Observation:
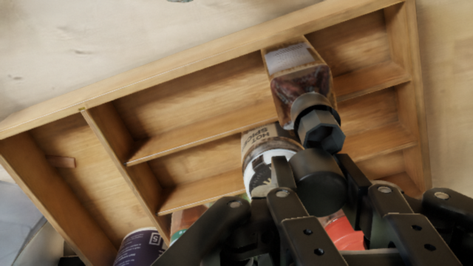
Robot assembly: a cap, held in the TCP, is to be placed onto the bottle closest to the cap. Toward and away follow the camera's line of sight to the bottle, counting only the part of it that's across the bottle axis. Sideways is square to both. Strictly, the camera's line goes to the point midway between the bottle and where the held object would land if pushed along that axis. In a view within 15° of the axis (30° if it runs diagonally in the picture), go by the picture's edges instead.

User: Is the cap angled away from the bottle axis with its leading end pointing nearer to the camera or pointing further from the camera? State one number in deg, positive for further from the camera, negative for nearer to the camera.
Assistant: -0.7

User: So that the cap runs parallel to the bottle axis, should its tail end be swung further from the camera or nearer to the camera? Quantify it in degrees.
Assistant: nearer, 0.7°

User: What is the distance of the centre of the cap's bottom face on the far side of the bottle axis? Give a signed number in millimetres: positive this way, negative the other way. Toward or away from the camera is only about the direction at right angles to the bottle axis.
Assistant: 8.2

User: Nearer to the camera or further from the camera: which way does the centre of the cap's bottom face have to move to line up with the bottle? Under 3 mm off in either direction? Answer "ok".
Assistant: nearer

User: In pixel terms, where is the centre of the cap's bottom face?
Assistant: [310, 169]

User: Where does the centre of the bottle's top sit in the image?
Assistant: [324, 141]

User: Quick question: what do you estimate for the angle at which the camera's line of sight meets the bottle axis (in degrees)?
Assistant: 33.4°

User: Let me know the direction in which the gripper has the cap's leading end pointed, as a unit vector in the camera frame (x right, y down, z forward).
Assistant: [-0.02, -0.49, 0.87]

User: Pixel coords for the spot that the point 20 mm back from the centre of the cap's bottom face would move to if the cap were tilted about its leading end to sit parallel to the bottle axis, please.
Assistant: [319, 195]

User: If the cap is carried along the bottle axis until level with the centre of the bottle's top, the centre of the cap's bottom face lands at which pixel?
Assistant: [307, 161]
